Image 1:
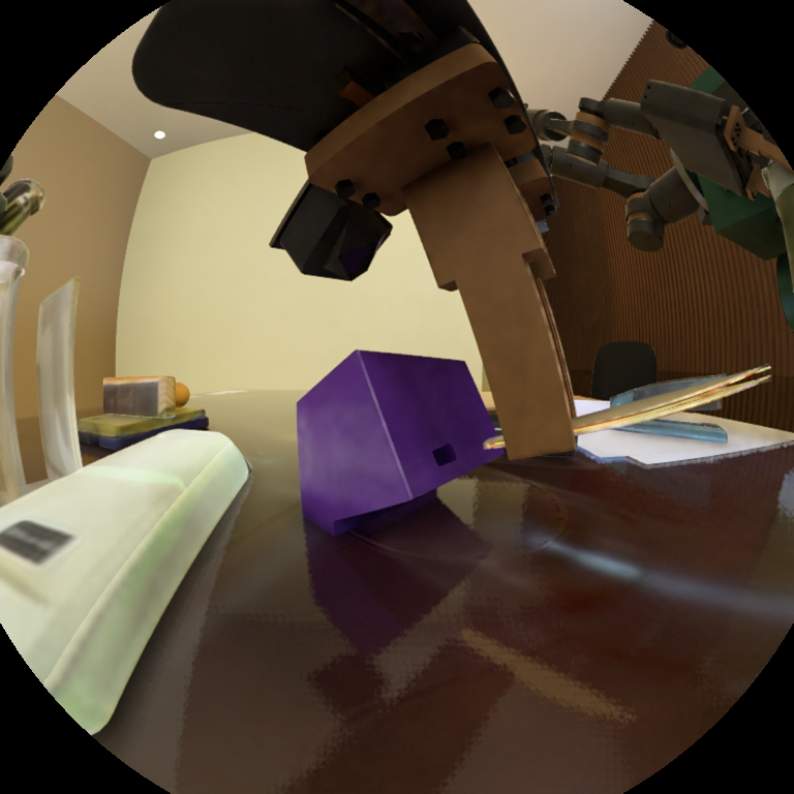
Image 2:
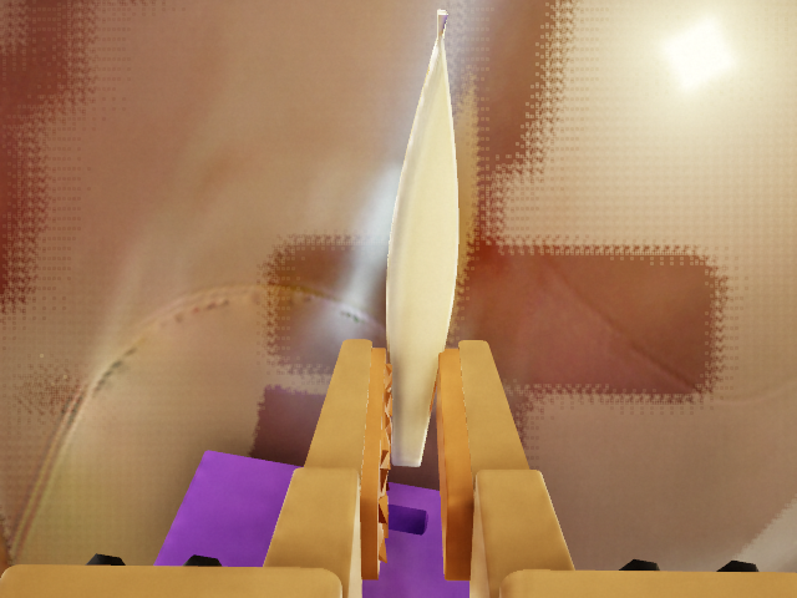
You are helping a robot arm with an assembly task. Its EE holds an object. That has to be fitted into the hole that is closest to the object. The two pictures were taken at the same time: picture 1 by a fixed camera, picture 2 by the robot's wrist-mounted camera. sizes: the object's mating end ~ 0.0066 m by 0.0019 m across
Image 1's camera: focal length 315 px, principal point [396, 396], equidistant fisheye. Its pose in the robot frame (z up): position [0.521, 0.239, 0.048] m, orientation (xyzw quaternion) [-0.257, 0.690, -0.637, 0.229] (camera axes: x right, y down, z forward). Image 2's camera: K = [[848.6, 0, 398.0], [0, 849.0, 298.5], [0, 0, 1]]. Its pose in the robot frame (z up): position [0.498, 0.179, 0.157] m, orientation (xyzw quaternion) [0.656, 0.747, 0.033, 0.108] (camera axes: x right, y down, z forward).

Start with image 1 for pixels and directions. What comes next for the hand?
Tilt the object's rear end 12° toward the top of the picture, pivoting on its leading end. Roll it 9° clockwise, as seen from its rear end. Move the object 1.6 mm toward the top of the picture. Then guide it straight in.
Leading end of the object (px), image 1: [486, 443]
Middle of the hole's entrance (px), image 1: [444, 454]
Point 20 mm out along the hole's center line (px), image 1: [511, 425]
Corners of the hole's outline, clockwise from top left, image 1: [431, 448], [450, 442], [457, 459], [438, 467]
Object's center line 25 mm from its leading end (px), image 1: [590, 422]
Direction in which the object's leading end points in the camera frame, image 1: [-0.74, 0.23, 0.63]
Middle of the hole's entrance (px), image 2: [398, 518]
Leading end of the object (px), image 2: [406, 463]
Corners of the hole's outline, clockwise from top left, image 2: [373, 501], [429, 511], [425, 536], [367, 525]
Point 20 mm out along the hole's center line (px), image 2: [405, 439]
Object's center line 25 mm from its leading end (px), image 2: [417, 327]
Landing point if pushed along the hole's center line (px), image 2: [402, 510]
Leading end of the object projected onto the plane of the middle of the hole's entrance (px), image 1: [446, 460]
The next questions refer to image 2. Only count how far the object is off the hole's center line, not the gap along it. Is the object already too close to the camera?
No
